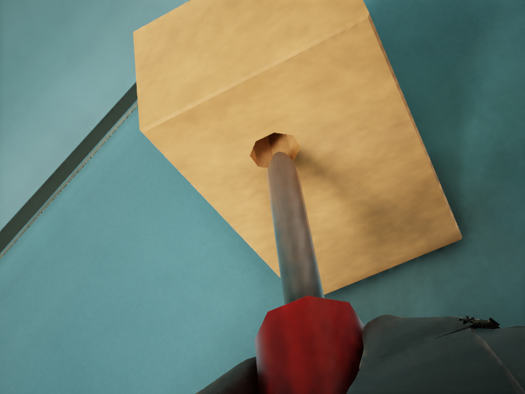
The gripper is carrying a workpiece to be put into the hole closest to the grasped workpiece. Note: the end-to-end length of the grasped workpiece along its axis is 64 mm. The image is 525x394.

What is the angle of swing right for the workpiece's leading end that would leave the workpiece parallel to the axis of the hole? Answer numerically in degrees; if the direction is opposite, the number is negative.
-3.1
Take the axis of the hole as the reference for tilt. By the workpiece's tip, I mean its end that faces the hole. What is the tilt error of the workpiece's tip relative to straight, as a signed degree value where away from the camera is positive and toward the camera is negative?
+11.0°
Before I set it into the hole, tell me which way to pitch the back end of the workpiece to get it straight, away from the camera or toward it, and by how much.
Away from the camera by 11.0°
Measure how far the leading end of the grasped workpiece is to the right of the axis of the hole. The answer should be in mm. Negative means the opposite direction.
0.5
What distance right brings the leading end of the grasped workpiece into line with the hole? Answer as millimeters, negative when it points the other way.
-0.5
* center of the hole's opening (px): (275, 151)
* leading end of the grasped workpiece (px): (279, 157)
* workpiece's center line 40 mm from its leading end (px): (311, 343)
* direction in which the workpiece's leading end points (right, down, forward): [-0.08, -0.63, 0.77]
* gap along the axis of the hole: 1.5 mm
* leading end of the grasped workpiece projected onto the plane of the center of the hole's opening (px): (277, 150)
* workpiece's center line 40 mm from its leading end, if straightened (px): (336, 370)
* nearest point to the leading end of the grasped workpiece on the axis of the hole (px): (276, 157)
